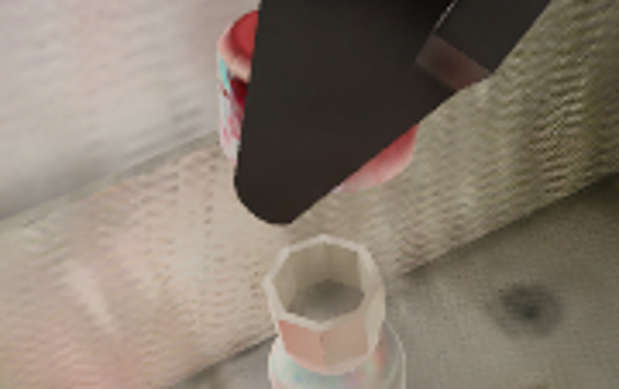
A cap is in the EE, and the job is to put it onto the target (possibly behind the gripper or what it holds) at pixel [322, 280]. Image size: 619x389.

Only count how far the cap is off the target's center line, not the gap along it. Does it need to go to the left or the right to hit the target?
left
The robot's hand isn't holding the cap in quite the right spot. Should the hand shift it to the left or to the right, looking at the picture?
It should shift it to the left.
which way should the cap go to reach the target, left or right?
left
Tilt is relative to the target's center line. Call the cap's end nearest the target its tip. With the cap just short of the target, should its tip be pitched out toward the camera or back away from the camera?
Back away from the camera
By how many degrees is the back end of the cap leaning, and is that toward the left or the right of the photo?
11°, toward the right.
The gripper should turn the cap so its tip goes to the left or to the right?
So the tip goes to the right.
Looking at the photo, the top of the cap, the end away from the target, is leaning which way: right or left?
right
